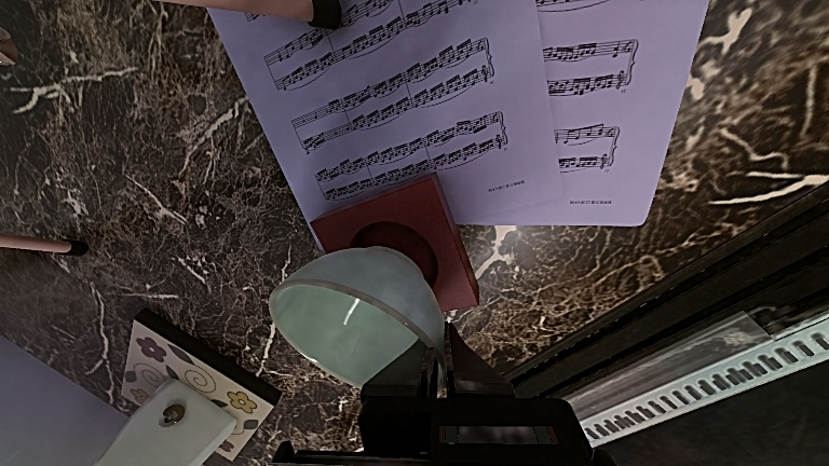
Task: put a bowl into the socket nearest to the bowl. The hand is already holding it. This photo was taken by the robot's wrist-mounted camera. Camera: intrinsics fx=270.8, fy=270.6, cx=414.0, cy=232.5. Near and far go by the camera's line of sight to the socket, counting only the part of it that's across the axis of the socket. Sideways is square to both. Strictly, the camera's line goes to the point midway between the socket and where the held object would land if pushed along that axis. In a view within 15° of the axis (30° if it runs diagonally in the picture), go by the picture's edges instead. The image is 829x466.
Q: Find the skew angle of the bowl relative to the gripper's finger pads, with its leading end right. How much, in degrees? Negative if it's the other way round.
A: 14
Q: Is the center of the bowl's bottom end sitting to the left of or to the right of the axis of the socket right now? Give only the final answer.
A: Right
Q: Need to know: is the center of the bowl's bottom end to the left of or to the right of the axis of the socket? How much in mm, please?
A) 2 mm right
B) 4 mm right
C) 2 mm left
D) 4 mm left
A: A
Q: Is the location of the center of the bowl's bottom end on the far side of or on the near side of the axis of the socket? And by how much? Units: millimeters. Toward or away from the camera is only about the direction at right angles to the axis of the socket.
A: 1 mm to the far side
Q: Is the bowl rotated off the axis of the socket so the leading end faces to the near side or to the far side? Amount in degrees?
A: 18 deg to the near side
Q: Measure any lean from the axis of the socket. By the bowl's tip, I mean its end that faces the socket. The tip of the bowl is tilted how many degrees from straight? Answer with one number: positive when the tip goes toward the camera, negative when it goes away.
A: +18°
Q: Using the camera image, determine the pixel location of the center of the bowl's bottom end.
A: [389, 273]
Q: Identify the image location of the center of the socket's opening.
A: [391, 265]
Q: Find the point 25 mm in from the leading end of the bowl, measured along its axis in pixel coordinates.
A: [376, 299]
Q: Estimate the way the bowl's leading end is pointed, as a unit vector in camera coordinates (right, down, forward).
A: [0.30, -0.62, 0.72]
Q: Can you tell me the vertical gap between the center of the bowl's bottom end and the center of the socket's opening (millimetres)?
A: 9
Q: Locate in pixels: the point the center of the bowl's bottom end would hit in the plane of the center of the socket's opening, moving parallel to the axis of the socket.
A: [392, 267]
